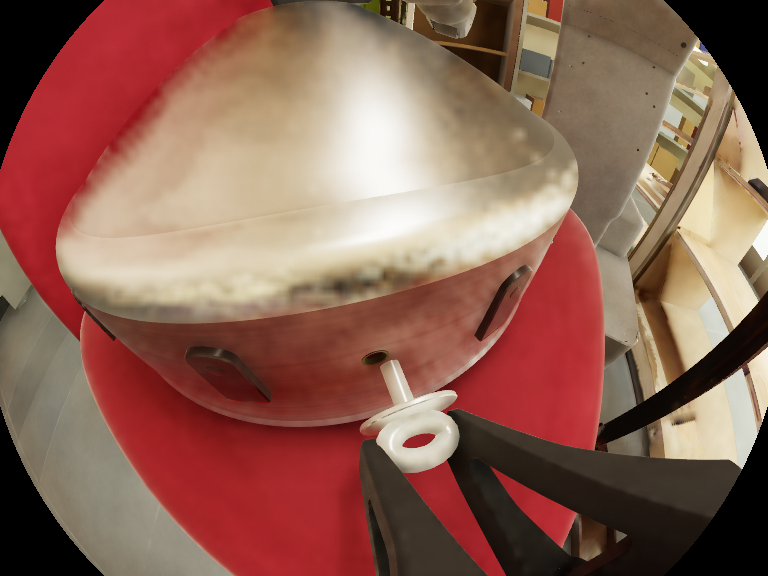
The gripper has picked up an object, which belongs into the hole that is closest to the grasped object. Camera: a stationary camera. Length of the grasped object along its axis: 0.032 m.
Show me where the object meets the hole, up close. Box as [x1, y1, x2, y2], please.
[300, 320, 470, 490]
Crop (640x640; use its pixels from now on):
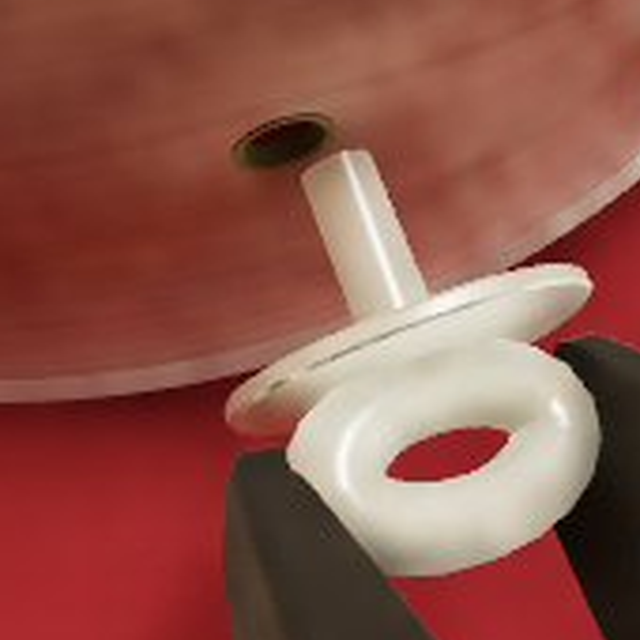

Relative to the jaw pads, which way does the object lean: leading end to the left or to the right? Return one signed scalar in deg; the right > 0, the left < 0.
-2

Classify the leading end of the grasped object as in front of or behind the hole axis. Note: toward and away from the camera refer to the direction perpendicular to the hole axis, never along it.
Behind

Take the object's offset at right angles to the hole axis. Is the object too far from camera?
Yes

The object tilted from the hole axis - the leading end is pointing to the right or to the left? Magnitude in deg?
Left, 1 degree

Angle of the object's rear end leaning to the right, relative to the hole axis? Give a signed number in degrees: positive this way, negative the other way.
1

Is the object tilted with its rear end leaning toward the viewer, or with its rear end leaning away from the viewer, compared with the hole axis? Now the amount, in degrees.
0 degrees
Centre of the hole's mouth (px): (284, 145)
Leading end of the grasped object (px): (336, 168)
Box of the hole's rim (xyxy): [244, 123, 324, 166]
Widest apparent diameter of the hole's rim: 86 px
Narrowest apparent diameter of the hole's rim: 35 px
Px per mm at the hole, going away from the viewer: 5.6
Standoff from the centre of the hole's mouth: 1 mm
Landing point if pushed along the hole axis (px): (329, 151)
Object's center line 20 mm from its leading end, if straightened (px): (429, 411)
